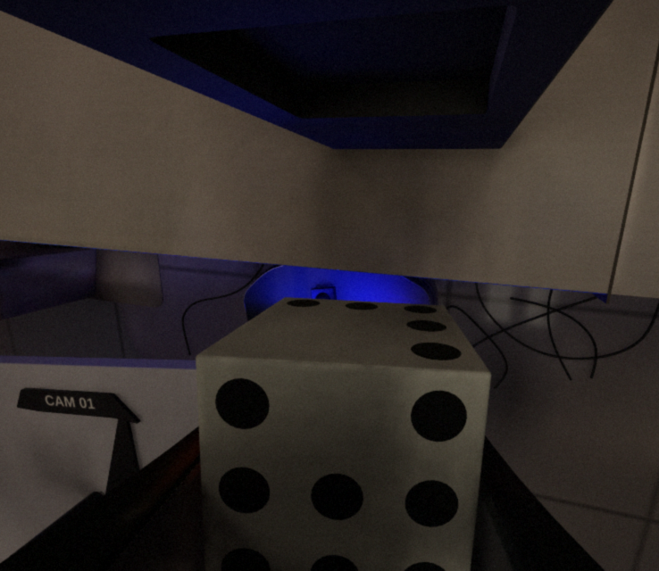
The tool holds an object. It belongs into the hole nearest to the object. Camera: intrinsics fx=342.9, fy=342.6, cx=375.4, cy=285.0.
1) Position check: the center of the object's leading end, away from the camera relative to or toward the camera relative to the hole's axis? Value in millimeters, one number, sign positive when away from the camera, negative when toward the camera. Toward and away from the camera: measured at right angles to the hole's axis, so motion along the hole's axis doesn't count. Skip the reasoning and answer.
-6

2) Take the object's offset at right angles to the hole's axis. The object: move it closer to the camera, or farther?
Farther

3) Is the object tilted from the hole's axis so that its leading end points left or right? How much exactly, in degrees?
1° right

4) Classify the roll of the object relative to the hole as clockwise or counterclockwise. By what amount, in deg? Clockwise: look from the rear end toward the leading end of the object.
11° clockwise

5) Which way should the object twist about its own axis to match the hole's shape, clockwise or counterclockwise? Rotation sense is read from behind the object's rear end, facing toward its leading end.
counterclockwise

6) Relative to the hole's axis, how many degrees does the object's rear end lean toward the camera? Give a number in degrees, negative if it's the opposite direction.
4

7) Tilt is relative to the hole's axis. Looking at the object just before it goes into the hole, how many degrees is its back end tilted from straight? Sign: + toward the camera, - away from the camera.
+4°
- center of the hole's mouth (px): (361, 86)
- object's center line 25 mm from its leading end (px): (352, 406)
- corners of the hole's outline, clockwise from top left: (143, 37), (519, 3), (486, 114), (300, 118)
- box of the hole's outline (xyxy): [143, 3, 519, 118]
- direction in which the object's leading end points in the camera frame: [0.04, -0.98, -0.17]
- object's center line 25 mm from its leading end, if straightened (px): (354, 402)
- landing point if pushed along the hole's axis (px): (359, 78)
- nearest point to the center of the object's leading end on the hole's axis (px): (357, 314)
